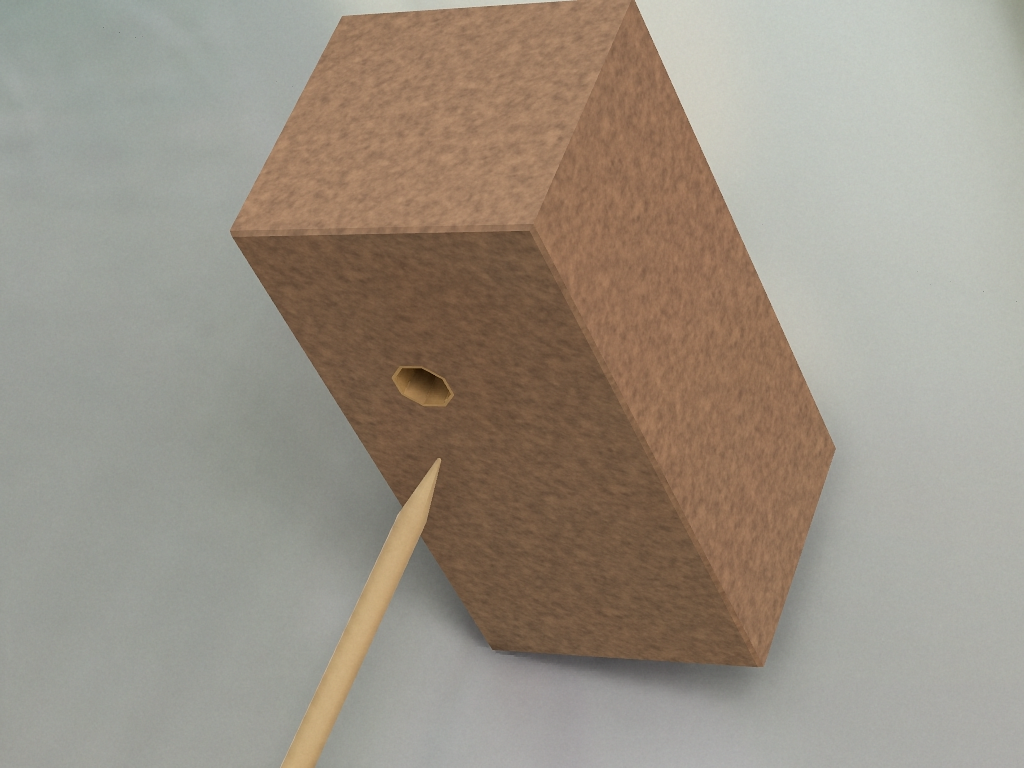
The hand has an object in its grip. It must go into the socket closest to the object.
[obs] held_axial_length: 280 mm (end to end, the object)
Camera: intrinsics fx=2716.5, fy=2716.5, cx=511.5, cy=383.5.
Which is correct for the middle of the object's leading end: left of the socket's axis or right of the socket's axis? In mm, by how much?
6.6 mm right
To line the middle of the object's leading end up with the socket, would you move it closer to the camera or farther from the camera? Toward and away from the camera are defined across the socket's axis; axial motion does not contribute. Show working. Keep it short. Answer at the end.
Leading end at (439, 459), socket at (422, 386)
Gap along the axis ≈ 5.7 mm
Pushed straight in, it lands at (452, 429)
Its miss has a component of 27.9 px farther from the camera
Scale that way ≈ 3.7 px/mm
Offset = 27.9 / 3.7 = 7.5 mm
Answer: closer
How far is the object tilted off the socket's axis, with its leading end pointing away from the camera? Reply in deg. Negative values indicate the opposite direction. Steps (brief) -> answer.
If it were straight, the object would be seen about 58° from end-on
It's seen about 52° from end-on
Its rear end leans 58 - 52 = 6° closer to the camera, so its leading end points farther from the camera
Answer: 6
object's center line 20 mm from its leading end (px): (393, 559)
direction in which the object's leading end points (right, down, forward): [0.31, -0.70, 0.64]
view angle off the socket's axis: 56°
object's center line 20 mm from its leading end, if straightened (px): (392, 566)
